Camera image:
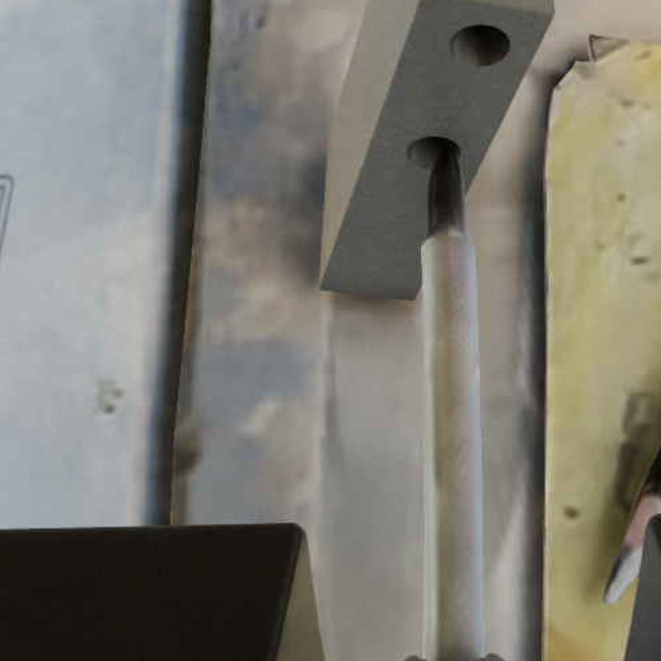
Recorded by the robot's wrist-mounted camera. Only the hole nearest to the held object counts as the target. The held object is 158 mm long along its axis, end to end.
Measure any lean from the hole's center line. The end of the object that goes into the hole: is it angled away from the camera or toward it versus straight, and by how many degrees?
Away from the camera, 4°
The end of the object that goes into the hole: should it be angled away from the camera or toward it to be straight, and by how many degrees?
Toward the camera, 4°
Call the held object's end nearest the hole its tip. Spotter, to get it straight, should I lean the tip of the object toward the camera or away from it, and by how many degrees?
Toward the camera, 4°
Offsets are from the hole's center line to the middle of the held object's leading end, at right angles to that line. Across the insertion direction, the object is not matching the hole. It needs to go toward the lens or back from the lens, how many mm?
Back from the lens, 2 mm.
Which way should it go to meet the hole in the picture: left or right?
Left
